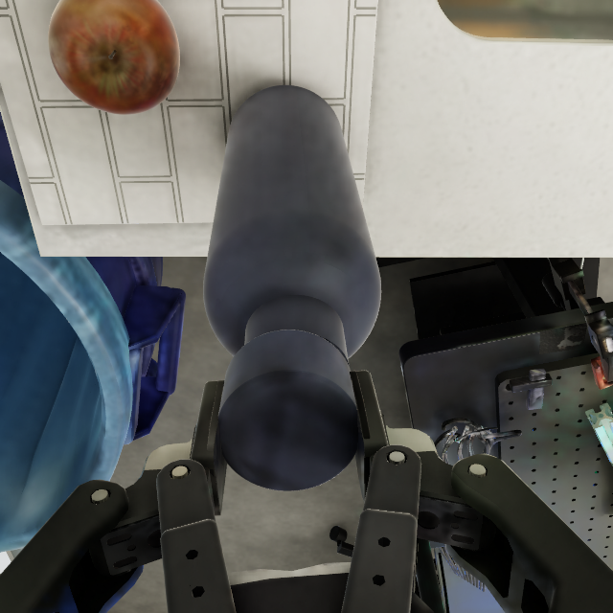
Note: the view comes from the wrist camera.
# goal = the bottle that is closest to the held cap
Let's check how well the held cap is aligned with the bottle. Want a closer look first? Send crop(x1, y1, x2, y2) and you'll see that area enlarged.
crop(160, 260, 400, 500)
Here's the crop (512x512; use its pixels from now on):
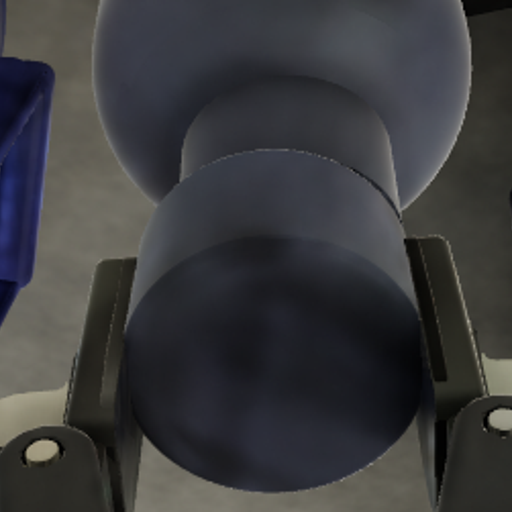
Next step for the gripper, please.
Tilt the held cap's tail end 12.7° away from the viewer, pivoting on its leading end. Move the held cap 2.8 mm to the right and 0.9 mm away from the viewer. Then push it straight on.
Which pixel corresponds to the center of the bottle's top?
(290, 244)
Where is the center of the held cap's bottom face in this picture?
(274, 268)
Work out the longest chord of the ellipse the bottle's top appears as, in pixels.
226 px
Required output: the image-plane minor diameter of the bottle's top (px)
166 px
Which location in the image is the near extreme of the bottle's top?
(288, 155)
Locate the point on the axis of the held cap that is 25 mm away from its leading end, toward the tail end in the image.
(275, 364)
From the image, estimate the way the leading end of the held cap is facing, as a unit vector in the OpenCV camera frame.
[-0.03, -0.40, 0.91]
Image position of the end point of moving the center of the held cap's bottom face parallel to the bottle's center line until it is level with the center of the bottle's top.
(273, 241)
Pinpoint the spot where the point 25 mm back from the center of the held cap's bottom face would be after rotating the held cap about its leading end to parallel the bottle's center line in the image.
(277, 394)
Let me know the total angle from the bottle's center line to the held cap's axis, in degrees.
12.7°
